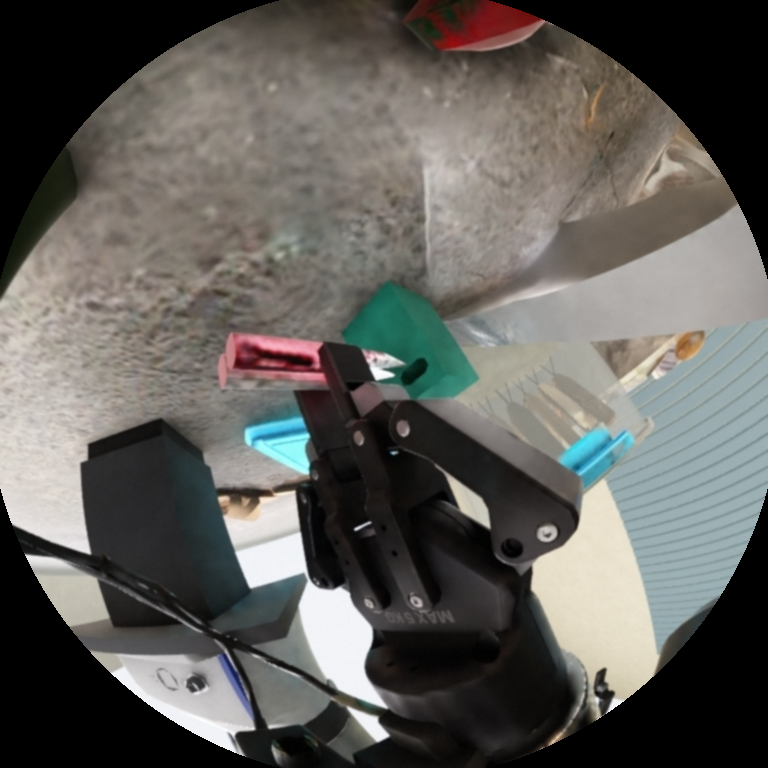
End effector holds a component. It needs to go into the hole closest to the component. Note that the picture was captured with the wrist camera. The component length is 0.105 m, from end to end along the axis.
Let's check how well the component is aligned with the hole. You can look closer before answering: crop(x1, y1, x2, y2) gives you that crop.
crop(300, 240, 500, 440)
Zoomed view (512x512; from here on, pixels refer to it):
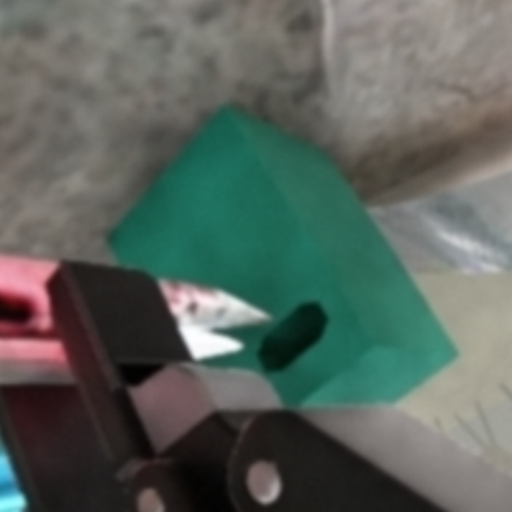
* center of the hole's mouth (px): (291, 337)
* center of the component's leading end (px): (256, 333)
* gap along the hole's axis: 0.34 cm
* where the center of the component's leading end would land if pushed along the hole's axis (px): (265, 333)

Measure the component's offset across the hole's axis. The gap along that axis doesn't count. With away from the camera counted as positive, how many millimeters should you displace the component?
-7.9 mm

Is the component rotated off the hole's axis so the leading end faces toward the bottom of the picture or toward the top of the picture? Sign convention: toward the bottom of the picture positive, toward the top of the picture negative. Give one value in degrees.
-1

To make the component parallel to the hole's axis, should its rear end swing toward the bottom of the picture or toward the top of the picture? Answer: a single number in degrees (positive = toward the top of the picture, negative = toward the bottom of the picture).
1
